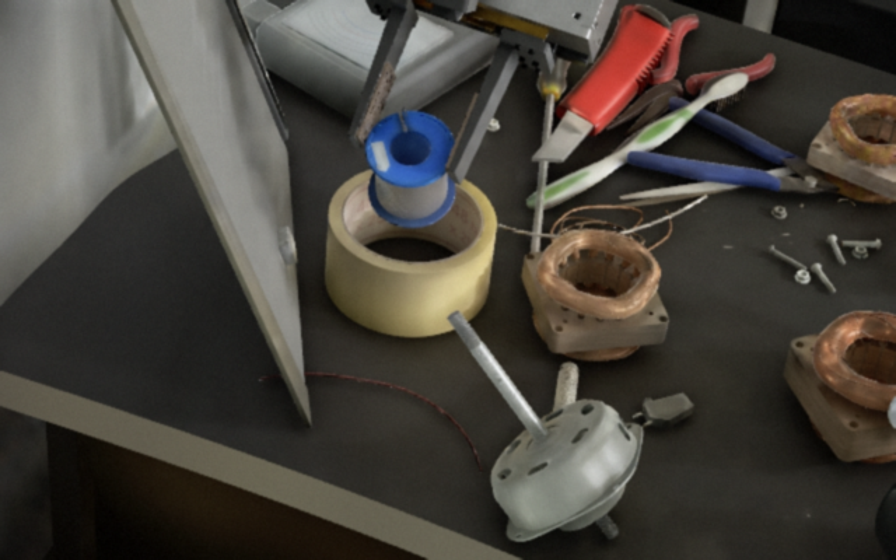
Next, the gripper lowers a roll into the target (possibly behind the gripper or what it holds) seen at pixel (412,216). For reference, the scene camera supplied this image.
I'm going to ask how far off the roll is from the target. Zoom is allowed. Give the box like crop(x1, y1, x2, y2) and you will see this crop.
crop(290, 0, 580, 290)
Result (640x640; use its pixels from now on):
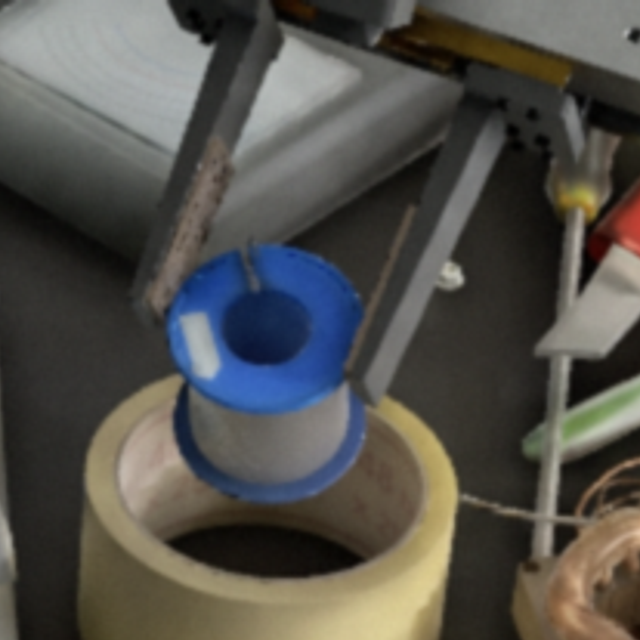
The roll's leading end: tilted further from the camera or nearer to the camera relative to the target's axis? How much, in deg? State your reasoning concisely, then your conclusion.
If it were straight, the roll would be seen about 51° from end-on
It's seen about 33° from end-on
Its upper end leans 51 - 33 = 18° nearer to the camera, so its leading end points further from the camera
Answer: further, 18°
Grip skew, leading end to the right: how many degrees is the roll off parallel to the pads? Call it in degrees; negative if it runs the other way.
0
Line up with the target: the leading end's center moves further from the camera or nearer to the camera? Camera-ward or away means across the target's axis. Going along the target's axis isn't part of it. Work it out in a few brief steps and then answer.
Leading end at (269, 422), target at (271, 478)
Gap along the axis ≈ 22.6 mm
Pushed straight in, it lands at (262, 489)
Its miss has a component of 11.6 px nearer to the camera
Scale that way ≈ 2.45 px/mm
Offset = 11.6 / 2.45 = 4.7 mm
Answer: further
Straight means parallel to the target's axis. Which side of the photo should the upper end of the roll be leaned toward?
The right.
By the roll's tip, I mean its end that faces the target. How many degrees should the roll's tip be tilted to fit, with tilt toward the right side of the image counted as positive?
-4°
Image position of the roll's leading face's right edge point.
(365, 428)
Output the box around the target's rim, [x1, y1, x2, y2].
[119, 383, 423, 579]
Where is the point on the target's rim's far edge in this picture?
(281, 384)
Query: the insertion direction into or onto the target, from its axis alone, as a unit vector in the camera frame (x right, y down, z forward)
[-0.09, 0.75, 0.66]
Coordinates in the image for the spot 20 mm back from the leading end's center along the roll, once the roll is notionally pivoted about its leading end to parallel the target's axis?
(275, 361)
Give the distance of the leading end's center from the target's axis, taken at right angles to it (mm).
5.2 mm
